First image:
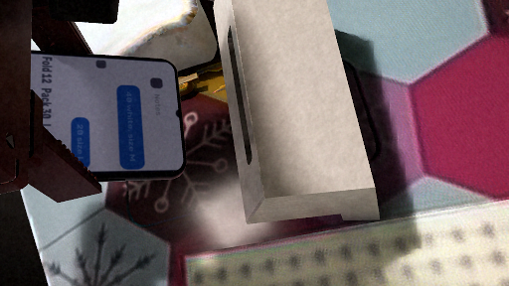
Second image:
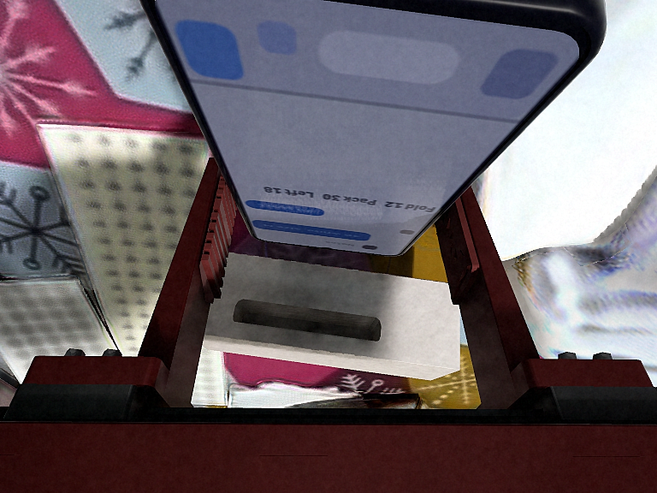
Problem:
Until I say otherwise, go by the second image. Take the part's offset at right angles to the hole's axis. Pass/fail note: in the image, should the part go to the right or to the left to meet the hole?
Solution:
To the left
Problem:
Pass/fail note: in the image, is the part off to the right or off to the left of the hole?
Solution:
Off to the right
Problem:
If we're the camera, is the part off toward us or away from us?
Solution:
away from us
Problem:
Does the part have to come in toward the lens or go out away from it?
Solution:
in
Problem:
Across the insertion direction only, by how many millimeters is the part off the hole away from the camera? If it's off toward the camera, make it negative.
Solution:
+32.3 mm
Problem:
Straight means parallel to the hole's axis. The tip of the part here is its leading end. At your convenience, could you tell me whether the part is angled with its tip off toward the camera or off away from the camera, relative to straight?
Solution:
Away
